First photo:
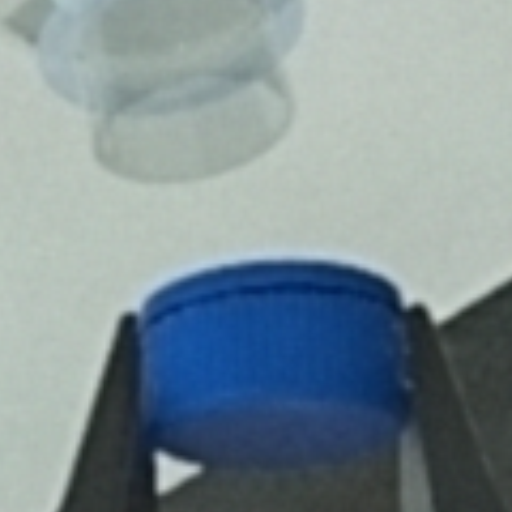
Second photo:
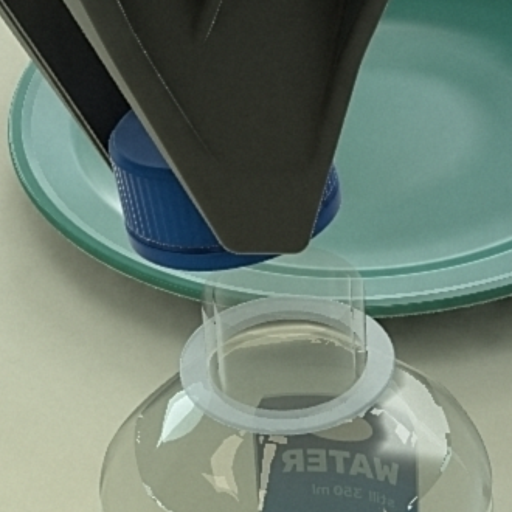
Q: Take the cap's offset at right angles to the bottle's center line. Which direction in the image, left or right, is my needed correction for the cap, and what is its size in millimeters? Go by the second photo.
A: Right, 6.0 mm
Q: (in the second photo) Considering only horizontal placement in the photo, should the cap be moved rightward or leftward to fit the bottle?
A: It should be moved rightward.
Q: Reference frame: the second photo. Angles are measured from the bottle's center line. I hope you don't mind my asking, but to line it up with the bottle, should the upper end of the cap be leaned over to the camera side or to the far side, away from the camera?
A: Camera side
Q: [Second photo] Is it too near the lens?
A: Yes
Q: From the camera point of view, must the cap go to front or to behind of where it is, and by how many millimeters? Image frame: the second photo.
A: To behind, 7.9 mm
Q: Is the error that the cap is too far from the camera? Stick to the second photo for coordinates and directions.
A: No
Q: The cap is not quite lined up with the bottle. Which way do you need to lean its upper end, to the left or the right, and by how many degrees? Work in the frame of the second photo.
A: To the right, 7°
